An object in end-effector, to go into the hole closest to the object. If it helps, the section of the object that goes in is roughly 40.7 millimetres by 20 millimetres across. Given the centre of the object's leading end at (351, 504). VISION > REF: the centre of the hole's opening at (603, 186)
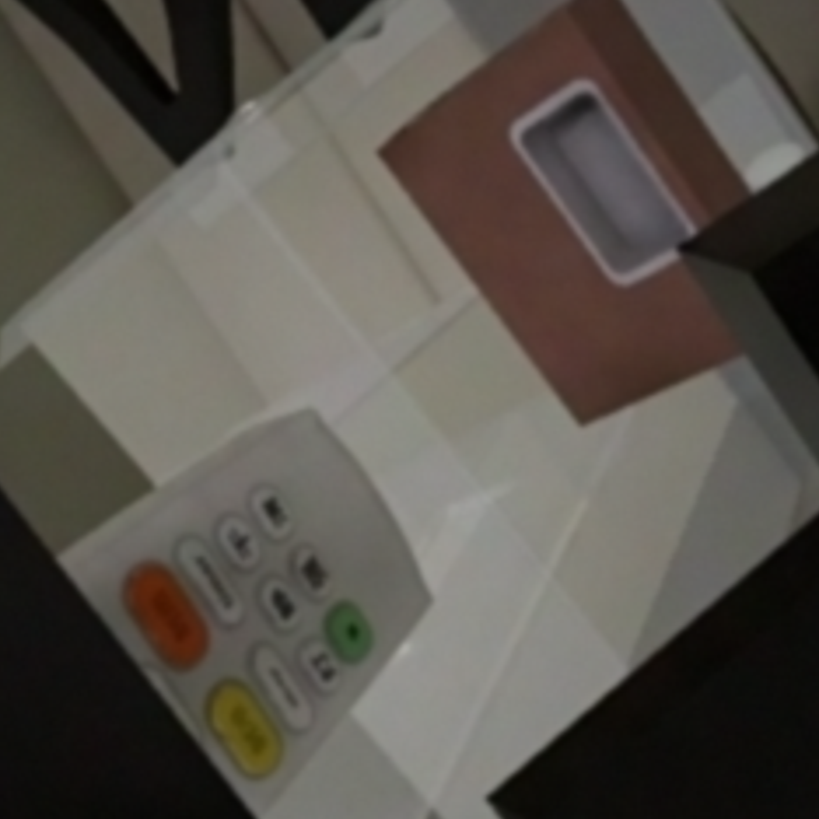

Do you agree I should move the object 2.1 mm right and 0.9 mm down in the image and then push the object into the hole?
No. Tilt the object's rear end 11.3° right and 5.2° up in the image, pivoting on its leading end. Roll it 5.1° counterclockwise, as seen from its rear end. Then make that move, and push it straight in.
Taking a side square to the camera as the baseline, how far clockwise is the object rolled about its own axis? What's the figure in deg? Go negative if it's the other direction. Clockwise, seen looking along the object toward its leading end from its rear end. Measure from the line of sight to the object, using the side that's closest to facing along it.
19.2
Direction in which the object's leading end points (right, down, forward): [0.65, -0.56, 0.51]
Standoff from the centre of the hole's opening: 130.2 mm
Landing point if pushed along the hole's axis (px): (594, 180)
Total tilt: 12.5°
